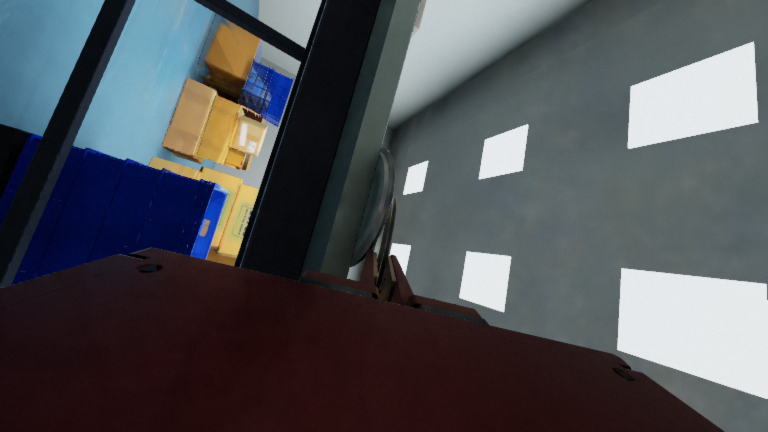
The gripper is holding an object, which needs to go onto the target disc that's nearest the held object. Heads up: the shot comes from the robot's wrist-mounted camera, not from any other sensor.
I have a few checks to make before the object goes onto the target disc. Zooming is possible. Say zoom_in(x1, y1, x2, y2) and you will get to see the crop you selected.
zoom_in(180, 30, 570, 420)
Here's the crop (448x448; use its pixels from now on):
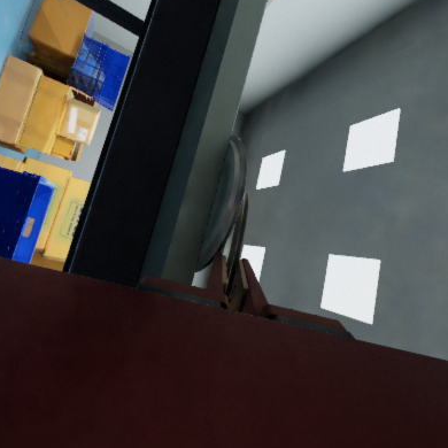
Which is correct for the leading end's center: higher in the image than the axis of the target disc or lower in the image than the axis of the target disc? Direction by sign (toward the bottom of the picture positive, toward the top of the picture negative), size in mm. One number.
31.7
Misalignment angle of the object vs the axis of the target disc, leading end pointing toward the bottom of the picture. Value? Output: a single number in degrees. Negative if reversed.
1.8
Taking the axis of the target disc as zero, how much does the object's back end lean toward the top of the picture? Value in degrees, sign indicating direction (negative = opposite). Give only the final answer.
1.8
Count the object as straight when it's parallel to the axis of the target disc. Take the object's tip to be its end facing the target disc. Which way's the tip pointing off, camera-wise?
Away from the camera.
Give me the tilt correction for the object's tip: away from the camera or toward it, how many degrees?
Toward the camera, 23.2°
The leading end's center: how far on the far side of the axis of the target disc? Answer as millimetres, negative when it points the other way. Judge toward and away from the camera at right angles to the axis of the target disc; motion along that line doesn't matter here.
-3.5
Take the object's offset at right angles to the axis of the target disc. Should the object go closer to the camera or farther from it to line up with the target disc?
Farther
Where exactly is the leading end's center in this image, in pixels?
(221, 255)
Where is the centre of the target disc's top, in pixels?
(207, 202)
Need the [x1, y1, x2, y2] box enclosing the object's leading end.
[206, 195, 238, 320]
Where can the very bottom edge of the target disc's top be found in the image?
(187, 271)
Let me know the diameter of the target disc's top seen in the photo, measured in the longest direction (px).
143 px
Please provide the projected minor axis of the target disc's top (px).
55 px
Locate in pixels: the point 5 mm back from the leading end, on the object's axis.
(229, 257)
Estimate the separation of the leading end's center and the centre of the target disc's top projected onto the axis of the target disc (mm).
19.7 mm
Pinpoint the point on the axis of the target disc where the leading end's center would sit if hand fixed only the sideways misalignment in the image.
(232, 210)
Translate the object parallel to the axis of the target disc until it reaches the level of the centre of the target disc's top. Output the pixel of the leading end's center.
(195, 249)
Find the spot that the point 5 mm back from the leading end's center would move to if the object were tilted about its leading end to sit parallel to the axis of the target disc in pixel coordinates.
(228, 256)
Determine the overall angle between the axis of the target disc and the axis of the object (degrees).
23.3°
